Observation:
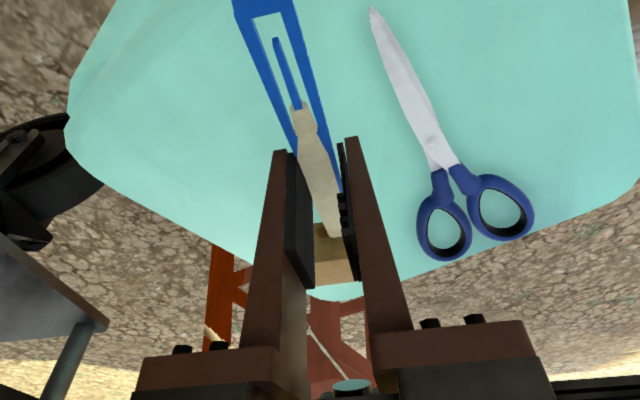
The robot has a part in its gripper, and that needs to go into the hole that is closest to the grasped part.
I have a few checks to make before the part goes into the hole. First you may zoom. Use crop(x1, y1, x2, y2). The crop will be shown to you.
crop(300, 170, 400, 270)
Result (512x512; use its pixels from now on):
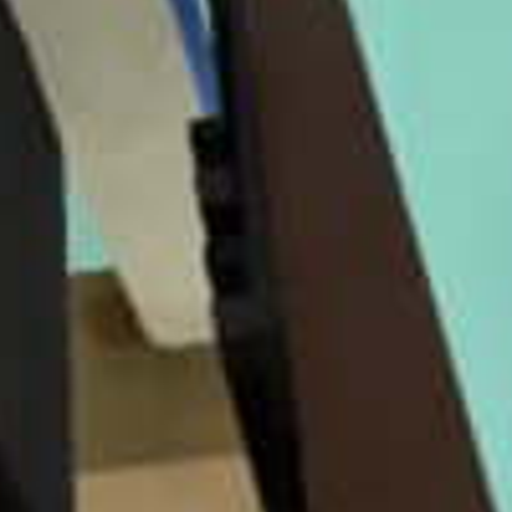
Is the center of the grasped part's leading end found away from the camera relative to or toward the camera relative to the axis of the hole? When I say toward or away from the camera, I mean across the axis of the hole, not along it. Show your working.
Leading end at (213, 325), hole at (148, 314)
Gap along the axis ≈ 2.6 mm
Pushed straight in, it lands at (214, 336)
Its miss has a component of 29.7 px toward the camera
Scale that way ≈ 9.0 px/mm
Offset = 29.7 / 9.0 = 3.3 mm
Answer: Toward
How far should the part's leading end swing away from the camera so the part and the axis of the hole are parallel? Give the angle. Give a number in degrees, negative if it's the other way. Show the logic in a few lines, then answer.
If it were straight, the part would be seen about 26° from end-on
It's seen about 21° from end-on
Its rear end leans 26 - 21 = 5° toward the camera, so its leading end points away from the camera
Answer: -5
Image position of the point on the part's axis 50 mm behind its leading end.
(131, 90)
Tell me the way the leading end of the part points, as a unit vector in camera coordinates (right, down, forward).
[0.18, 0.43, 0.88]
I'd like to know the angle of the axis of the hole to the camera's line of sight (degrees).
26°
